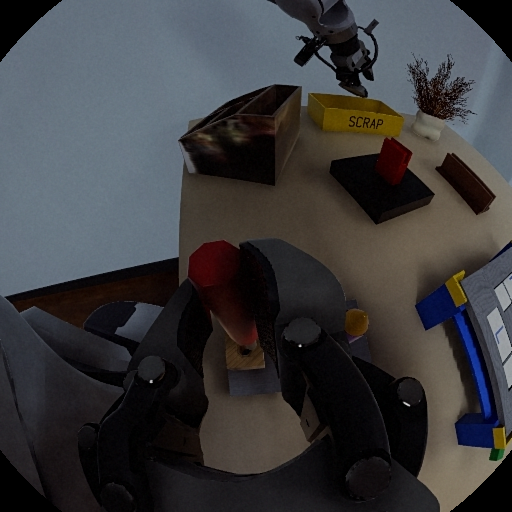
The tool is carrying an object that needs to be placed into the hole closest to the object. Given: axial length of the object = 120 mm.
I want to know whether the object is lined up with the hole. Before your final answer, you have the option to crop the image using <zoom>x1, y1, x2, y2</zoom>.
<zoom>200, 290, 300, 390</zoom>
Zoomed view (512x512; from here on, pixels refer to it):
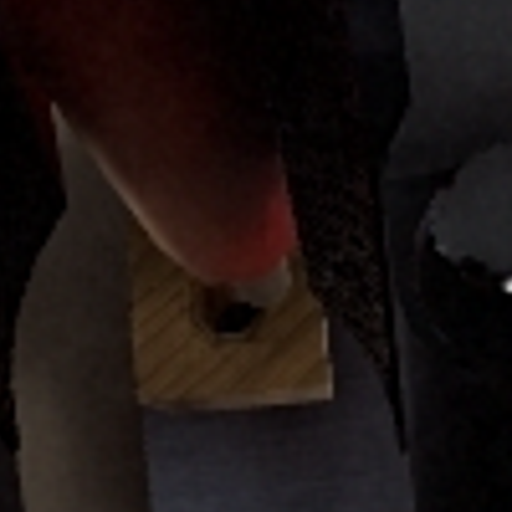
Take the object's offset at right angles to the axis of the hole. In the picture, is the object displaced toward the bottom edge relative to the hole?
No
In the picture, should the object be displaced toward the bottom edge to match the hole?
Yes
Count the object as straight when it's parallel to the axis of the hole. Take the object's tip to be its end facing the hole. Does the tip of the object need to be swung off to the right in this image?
No.
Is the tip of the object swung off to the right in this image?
Yes.
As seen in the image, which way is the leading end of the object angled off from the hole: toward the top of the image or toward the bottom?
bottom
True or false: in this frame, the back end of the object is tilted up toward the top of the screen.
True
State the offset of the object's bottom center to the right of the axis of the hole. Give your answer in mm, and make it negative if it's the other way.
6.3
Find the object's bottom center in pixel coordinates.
[263, 281]
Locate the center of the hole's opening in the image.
[224, 302]
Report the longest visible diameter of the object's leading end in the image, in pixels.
54
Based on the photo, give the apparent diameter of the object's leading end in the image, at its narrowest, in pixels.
51
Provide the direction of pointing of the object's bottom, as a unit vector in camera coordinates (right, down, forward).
[0.08, 0.58, 0.81]
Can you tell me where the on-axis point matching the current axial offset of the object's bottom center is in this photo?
[223, 300]
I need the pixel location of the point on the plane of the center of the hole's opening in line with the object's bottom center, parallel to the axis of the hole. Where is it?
[264, 283]
